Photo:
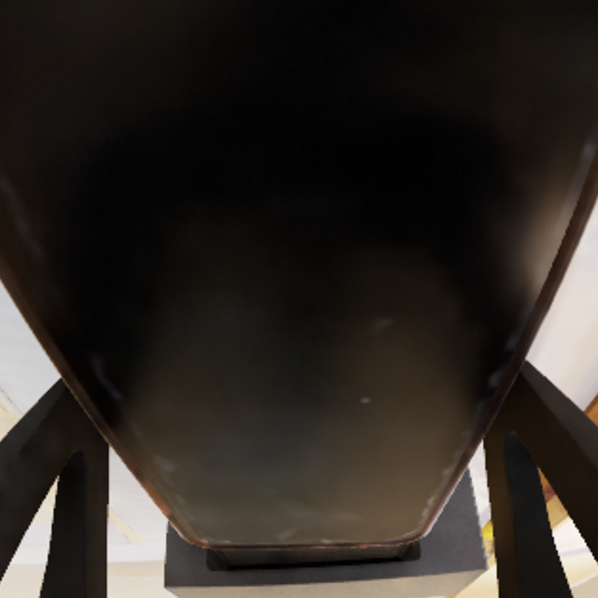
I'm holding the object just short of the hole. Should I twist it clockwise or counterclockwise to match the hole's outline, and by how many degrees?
Counterclockwise, 2 degrees.
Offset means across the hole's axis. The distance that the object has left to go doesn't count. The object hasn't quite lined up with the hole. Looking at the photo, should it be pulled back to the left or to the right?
It should be pulled back to the right.
